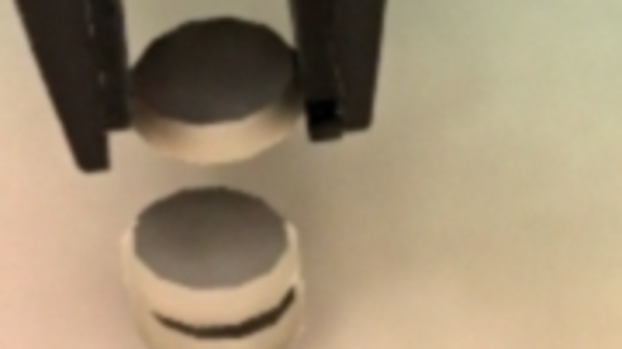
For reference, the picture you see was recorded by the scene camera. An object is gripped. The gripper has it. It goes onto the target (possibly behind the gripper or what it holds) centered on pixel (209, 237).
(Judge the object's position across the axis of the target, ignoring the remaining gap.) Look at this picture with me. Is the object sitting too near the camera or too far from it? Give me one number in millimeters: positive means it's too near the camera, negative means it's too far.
-3.9 mm

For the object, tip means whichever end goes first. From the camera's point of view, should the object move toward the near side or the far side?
Toward the near side.

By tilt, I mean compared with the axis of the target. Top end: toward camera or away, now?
toward

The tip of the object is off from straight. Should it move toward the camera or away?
toward

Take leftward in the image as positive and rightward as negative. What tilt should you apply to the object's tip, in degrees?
5°

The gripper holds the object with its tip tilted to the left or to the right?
The tip is tilted to the right.
